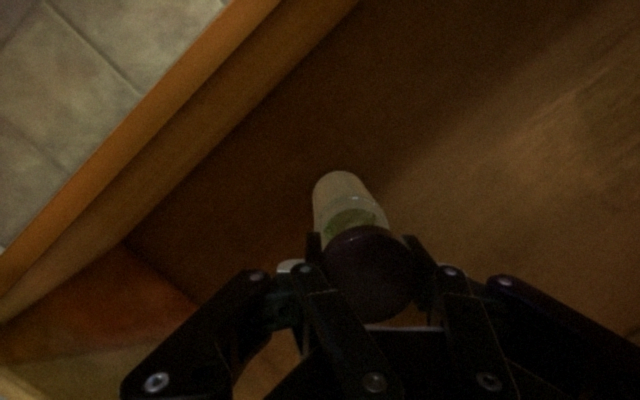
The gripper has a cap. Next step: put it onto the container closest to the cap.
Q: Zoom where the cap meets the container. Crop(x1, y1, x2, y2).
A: crop(270, 160, 450, 340)
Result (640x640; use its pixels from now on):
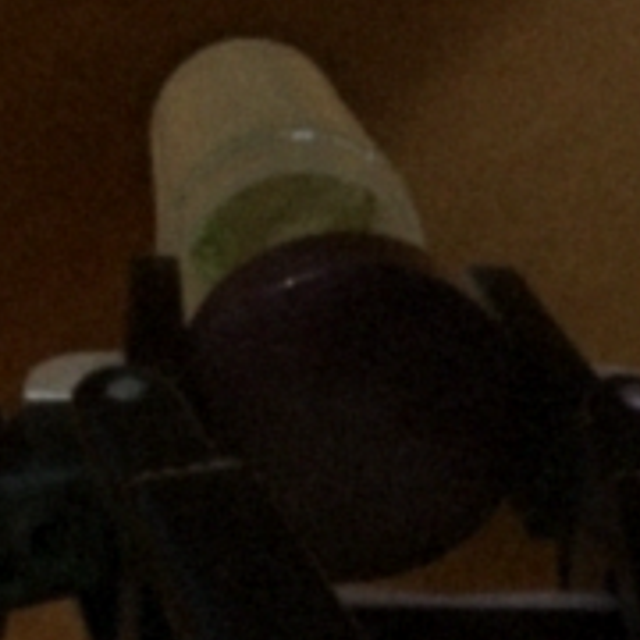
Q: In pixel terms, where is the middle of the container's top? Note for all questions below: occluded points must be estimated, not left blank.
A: (300, 282)
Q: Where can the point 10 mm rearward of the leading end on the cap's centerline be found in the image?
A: (351, 425)
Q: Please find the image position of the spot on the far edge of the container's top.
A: (338, 393)
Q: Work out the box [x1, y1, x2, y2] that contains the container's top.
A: [170, 157, 429, 400]
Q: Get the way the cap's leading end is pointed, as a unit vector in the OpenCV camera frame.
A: [-0.03, -0.26, 0.96]
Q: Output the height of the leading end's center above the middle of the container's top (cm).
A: 2.01 cm
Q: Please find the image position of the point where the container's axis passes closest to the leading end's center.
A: (321, 342)
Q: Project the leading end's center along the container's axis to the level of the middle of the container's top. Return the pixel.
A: (315, 323)
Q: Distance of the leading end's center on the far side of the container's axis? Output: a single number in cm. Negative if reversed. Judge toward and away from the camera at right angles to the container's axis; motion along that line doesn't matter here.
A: 0.69
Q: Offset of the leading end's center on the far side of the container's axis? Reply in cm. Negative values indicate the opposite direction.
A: 0.69
